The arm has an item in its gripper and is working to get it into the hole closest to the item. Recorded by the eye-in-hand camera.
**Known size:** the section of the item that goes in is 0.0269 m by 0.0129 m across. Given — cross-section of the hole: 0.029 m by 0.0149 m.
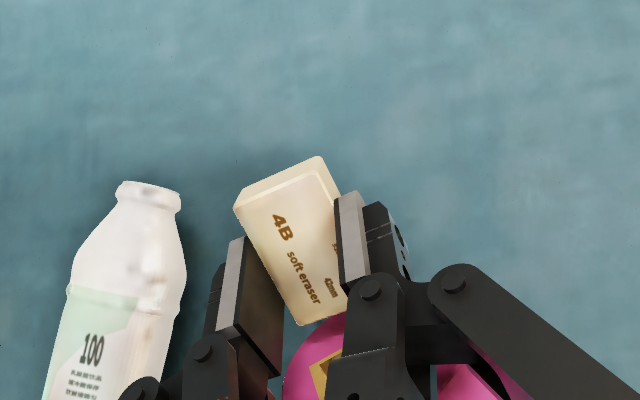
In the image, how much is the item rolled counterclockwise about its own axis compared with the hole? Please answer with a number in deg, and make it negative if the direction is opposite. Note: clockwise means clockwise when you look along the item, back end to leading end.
-16
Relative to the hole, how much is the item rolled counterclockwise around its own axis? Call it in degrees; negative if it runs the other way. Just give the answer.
-16
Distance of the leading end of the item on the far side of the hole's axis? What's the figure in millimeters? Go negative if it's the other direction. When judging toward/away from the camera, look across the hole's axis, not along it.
20.0
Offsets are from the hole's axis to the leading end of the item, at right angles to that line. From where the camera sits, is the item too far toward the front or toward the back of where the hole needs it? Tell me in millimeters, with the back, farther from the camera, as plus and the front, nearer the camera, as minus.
+20.0 mm
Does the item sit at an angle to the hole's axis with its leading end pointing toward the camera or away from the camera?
Toward
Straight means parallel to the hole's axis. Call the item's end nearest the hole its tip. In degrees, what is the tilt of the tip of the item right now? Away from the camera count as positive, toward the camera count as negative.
-5°
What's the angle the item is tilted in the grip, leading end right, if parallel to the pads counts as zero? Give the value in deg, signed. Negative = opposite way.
1
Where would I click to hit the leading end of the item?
(341, 304)
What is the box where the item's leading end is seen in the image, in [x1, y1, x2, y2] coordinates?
[300, 278, 382, 330]
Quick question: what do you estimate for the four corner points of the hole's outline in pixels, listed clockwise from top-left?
(319, 364), (407, 315), (425, 343), (330, 396)
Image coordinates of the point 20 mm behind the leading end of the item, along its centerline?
(311, 249)
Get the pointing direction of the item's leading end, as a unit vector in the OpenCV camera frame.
[0.44, 0.84, 0.31]
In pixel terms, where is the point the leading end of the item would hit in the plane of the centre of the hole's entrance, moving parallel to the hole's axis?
(350, 319)
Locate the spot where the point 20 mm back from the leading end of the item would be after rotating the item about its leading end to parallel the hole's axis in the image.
(311, 252)
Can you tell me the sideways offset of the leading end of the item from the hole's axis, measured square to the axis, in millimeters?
20.0
